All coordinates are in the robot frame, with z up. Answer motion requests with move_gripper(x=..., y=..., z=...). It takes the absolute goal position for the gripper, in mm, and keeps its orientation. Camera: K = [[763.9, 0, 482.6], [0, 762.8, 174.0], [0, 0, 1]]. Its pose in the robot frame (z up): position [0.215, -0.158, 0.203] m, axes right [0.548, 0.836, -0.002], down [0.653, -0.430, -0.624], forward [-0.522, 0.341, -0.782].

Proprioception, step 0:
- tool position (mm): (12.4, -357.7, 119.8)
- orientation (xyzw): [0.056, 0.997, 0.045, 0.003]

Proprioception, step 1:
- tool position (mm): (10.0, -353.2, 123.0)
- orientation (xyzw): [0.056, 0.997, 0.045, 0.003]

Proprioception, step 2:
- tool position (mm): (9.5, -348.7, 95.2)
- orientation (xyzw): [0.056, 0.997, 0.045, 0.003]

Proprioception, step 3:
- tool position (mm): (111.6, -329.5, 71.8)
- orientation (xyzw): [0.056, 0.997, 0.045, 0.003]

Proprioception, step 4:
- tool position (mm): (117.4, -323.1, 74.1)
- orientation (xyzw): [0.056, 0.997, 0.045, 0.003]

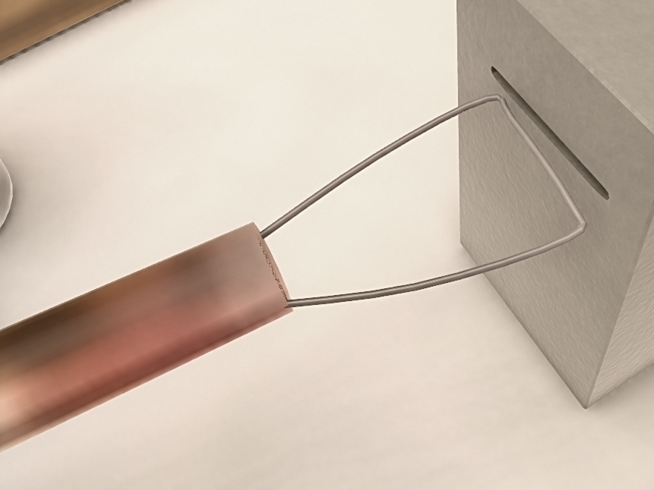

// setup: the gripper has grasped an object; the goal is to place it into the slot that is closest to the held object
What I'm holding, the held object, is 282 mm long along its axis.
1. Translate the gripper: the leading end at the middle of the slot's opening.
move_gripper(x=114.0, y=-320.4, z=75.8)

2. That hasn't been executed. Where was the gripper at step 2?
(9.5, -348.7, 95.2)
